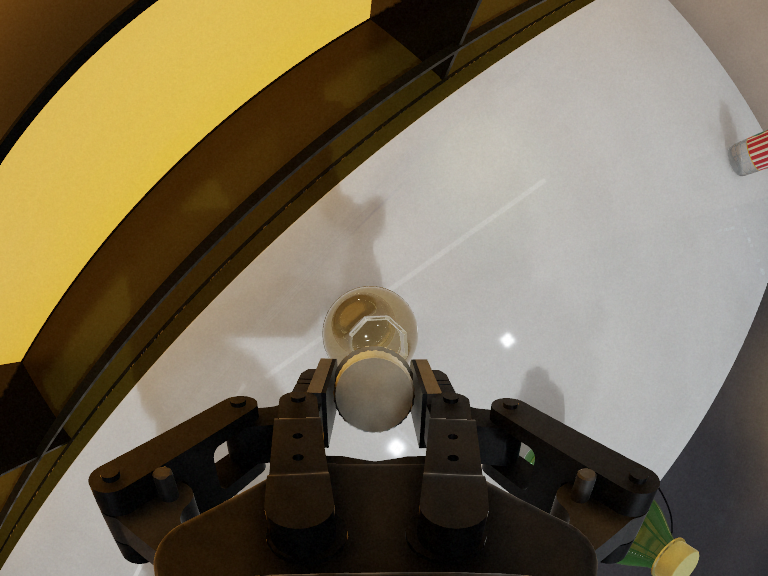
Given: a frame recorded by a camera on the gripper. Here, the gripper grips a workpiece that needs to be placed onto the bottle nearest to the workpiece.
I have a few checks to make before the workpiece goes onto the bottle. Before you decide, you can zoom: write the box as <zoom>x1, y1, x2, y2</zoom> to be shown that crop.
<zoom>240, 280, 460, 500</zoom>
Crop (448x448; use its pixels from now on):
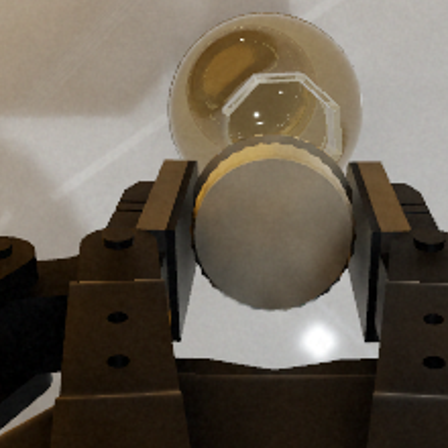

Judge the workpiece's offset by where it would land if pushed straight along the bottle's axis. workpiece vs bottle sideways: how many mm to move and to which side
2.9 mm, right

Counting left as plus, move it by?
-2.9 mm

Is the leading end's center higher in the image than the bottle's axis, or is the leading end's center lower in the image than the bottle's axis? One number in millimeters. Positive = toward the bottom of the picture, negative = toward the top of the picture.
15.4

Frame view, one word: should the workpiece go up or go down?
up

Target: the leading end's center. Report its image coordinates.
x=272, y=215

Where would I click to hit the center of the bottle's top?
x=283, y=133

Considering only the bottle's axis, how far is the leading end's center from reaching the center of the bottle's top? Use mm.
Unclear from nearly end-on: probably 4 to 20 mm. A side view would settle it.

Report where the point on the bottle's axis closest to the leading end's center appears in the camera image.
x=286, y=139

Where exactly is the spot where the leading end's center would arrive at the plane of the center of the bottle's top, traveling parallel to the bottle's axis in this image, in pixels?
x=269, y=206
